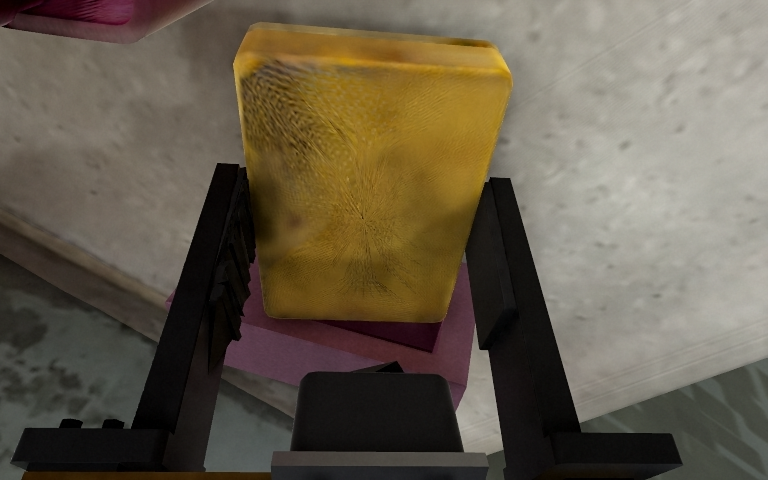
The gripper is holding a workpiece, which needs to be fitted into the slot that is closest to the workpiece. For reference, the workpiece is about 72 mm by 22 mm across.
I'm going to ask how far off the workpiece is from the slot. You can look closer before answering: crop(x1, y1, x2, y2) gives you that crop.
crop(110, 0, 570, 460)
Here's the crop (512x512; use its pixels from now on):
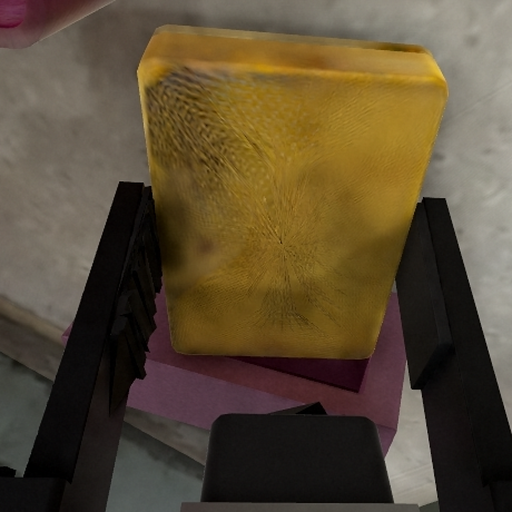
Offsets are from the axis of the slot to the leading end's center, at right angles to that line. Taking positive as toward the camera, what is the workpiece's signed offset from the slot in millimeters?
-3.0 mm
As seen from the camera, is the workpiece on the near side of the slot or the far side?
far
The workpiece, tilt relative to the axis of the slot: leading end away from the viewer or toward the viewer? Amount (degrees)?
0 deg
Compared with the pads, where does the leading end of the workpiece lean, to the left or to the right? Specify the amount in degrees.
0 deg
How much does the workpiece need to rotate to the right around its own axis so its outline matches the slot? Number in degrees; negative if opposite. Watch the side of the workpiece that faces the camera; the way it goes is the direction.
-16
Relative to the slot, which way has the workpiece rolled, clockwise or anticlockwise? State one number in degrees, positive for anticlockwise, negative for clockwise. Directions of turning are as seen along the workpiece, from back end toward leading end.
16
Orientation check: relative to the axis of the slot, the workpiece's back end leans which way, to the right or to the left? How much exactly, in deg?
Left, 1 deg
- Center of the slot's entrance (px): (273, 343)
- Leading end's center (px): (274, 334)
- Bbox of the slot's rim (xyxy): [168, 297, 373, 394]
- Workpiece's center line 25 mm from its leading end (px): (277, 288)
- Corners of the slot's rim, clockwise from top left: (193, 297), (373, 345), (363, 394), (168, 341)
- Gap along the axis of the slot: 1.3 mm
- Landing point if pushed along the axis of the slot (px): (273, 337)
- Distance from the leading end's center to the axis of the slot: 3.0 mm
